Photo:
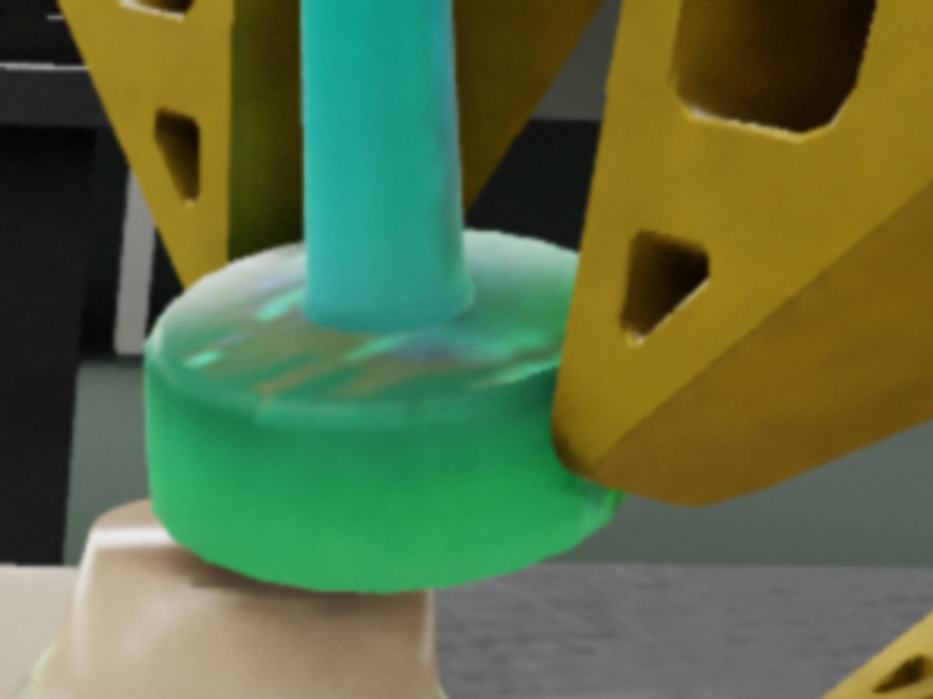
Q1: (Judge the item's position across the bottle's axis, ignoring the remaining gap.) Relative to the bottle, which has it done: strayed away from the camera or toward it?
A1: toward
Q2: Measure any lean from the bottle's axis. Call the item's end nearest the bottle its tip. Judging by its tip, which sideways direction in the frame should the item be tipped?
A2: Left
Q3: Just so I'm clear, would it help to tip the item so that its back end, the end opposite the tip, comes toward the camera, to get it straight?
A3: No
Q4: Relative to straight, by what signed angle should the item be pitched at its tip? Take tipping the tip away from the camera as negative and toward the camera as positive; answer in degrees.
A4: +11°
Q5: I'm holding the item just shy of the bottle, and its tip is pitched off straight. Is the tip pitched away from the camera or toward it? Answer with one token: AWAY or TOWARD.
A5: AWAY
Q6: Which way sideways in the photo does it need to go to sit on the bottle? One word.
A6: left
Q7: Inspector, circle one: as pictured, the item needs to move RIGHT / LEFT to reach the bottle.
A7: Left
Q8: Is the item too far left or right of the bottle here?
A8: right
